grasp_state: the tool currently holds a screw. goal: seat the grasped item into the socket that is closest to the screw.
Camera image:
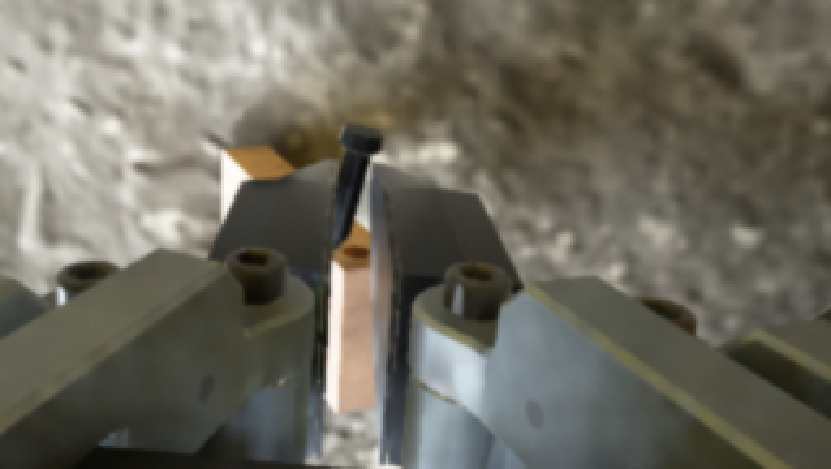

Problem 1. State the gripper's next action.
Tilt the screw's rear end 10.9 degrees left, pivoting on its leading end. Move the screw 4.2 mm right and 9.7 mm farther from the camera. Then slide it straight in.
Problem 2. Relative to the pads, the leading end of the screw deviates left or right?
Left
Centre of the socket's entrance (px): (356, 252)
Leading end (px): (333, 249)
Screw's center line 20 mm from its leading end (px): (360, 142)
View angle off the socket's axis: 64.7 degrees
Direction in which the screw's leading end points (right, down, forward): [-0.21, 0.93, 0.30]
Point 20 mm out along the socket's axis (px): (361, 150)
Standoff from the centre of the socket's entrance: 4.9 mm
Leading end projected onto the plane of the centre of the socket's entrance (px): (332, 274)
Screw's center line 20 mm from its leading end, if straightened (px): (338, 138)
